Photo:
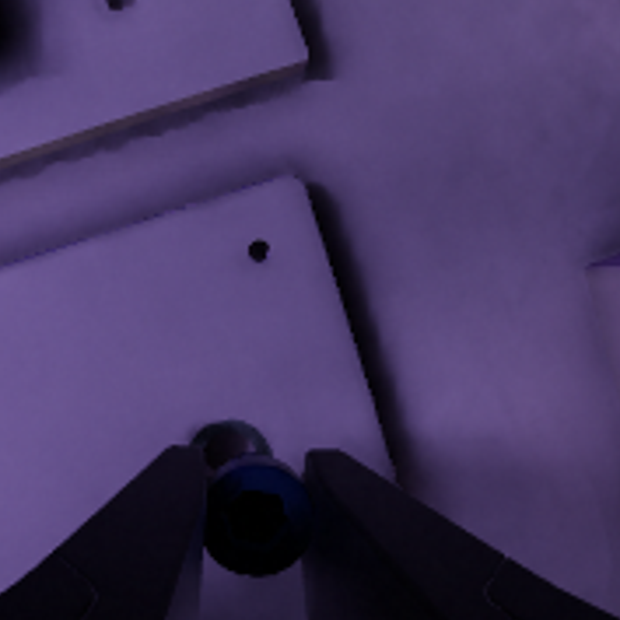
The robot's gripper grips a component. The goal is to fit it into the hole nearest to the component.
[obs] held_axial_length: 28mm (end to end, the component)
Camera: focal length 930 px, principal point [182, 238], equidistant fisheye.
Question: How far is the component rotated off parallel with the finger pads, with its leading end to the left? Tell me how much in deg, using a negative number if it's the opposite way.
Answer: -3

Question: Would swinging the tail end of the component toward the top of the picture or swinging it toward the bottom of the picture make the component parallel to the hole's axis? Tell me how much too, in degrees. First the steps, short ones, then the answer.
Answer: Leading end at [250, 481]
20 mm back along its center line: [254, 507]
If it were straight, that would be at [258, 519]
The difference has a component of 11.4 px toward the top of the picture
At about 8.31 px/mm, that's 11.4 / 8.31 = 1.4 mm
Its tail end leans asin(1.4 / 20) = 4° that way, so its leading end points toward the bottom of the picture
So: down, 4 degrees

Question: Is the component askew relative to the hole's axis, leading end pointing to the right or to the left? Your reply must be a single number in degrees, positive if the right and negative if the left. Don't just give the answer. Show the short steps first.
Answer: Leading end at [250, 481]
20 mm back along its center line: [254, 507]
If it were straight, that would be at [258, 519]
The difference has a component of 3.8 px to the left
At about 8.7 px/mm, that's 3.8 / 8.7 = 0.4 mm
Its tail end leans asin(0.4 / 20) = 1° that way, so its leading end points to the right
So: 1
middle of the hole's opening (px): [229, 459]
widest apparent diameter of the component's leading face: 59 px
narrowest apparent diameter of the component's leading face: 57 px
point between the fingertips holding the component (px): [240, 489]
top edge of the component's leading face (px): [250, 451]
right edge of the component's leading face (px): [280, 481]
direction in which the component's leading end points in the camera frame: [0.05, 0.11, 0.99]
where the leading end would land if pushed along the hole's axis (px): [245, 455]
